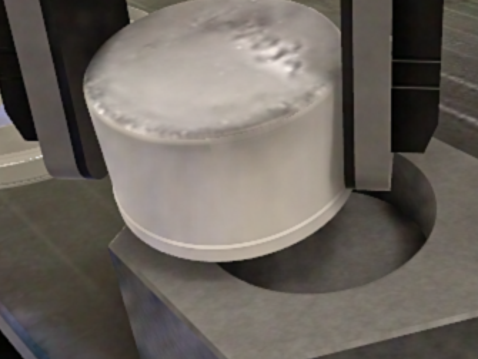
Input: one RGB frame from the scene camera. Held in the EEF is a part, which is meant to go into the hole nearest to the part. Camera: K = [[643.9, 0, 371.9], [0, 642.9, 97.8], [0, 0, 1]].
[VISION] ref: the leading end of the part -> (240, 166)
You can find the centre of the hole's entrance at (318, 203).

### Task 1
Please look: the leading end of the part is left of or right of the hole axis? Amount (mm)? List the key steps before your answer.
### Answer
Leading end at (240, 166), hole at (318, 203)
Gap along the axis ≈ 7.7 mm
Pushed straight in, it lands at (245, 201)
Its miss has a component of 72.6 px left
Scale that way ≈ 5.69 px/mm
Offset = 72.6 / 5.69 = 12.8 mm
Answer: Left, 12.8 mm
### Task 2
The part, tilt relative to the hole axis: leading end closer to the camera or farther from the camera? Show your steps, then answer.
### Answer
If it were straight, the part would be seen about 54° from end-on
It's seen about 47° from end-on
Its back end leans 54 - 47 = 7° closer to the camera, so its leading end points farther from the camera
Answer: Farther
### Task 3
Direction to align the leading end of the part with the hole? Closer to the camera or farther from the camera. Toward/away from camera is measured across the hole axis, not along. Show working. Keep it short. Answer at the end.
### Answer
Leading end at (240, 166), hole at (318, 203)
Gap along the axis ≈ 7.7 mm
Pushed straight in, it lands at (245, 201)
Its miss has a component of 10.2 px farther from the camera
Scale that way ≈ 3.61 px/mm
Offset = 10.2 / 3.61 = 2.8 mm
Answer: Closer
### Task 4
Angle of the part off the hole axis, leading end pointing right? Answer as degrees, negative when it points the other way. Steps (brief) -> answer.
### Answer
Leading end at (240, 166)
20 mm back along its center line: (222, 72)
If it were straight, that would be at (226, 64)
The difference has a component of 3.8 px left
At about 6.61 px/mm, that's 3.8 / 6.61 = 0.6 mm
Its back end leans asin(0.6 / 20) = 2° that way, so its leading end points right
Answer: 2
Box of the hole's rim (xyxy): [197, 136, 436, 293]
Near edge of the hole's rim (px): (334, 292)
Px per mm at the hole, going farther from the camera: 3.7
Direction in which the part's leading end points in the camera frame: [0.01, 0.79, 0.61]
